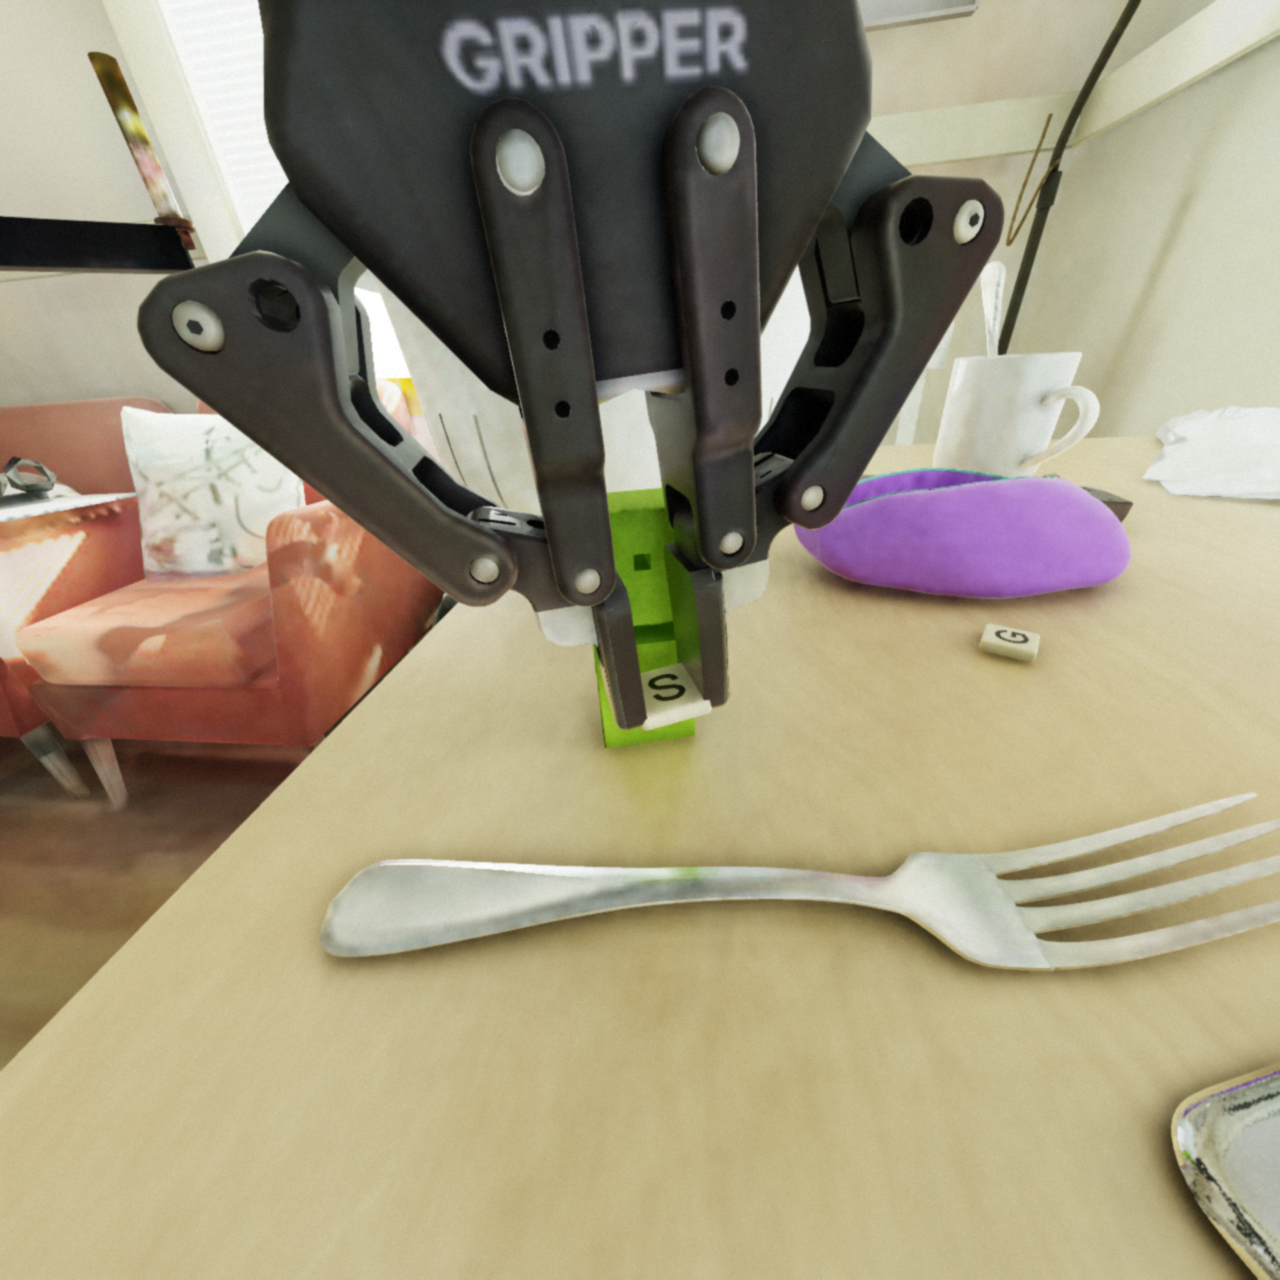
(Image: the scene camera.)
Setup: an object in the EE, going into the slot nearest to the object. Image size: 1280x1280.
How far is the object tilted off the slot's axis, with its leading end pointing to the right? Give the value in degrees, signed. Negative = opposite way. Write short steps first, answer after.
Leading end at [657, 674]
10 mm back along its center line: [667, 695]
If it were straight, that would be at [664, 695]
The difference has a component of 2.9 px to the right
At about 3.8 px/mm, that's 2.9 / 3.8 = 0.8 mm
Its back end leans asin(0.8 / 10) = 5° that way, so its leading end points to the left
Final answer: -5

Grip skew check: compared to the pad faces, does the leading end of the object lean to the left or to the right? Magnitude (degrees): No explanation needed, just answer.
0°

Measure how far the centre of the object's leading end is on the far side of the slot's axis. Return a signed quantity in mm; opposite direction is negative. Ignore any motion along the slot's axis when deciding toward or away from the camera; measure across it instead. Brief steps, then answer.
Leading end at [657, 674], slot at [645, 634]
Gap along the axis ≈ 12.5 mm
Pushed straight in, it lands at [650, 651]
Its miss has a component of 18.2 px further from the camera
Scale that way ≈ 2.84 px/mm
Offset = 18.2 / 2.84 = 6.4 mm
Final answer: 6.4

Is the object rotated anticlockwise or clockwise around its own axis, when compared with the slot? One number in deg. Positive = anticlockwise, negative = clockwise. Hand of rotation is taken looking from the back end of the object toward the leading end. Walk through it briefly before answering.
Across its leading end, its midline runs from [625, 683] to [689, 666]
Matched to the slot, that would run from [625, 680] to [689, 668]
So it's rolled about 6° anticlockwise
Final answer: 6
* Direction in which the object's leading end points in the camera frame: [-0.23, -0.48, 0.84]
